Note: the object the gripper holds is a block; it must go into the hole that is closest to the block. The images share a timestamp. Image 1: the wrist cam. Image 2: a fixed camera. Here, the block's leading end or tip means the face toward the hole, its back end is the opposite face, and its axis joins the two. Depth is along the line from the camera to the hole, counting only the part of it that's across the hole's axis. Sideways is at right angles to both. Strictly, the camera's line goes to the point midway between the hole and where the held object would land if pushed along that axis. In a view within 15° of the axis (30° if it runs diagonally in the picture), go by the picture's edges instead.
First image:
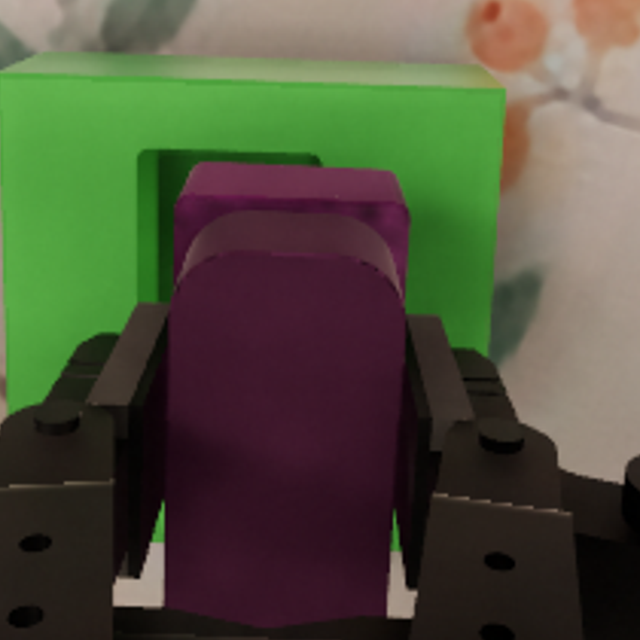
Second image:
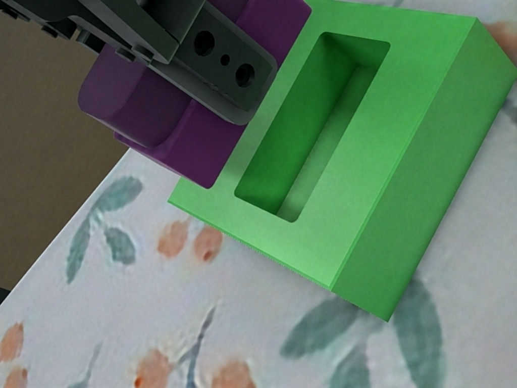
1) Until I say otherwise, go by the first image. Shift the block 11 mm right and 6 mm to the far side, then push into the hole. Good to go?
No. That move goes the wrong way. Move the block 11 mm left and 6 mm to the far side. Then slide it straight in.
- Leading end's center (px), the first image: [286, 360]
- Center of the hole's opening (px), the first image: [226, 324]
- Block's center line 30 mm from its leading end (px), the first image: [281, 456]
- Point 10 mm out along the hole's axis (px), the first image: [221, 346]
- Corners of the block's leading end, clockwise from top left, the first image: [190, 160], [399, 169], [375, 545], [182, 538]
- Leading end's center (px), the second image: [233, 89]
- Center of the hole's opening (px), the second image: [309, 122]
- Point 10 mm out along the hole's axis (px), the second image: [290, 107]
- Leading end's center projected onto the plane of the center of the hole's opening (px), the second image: [280, 125]
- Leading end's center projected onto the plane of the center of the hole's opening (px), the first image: [292, 306]
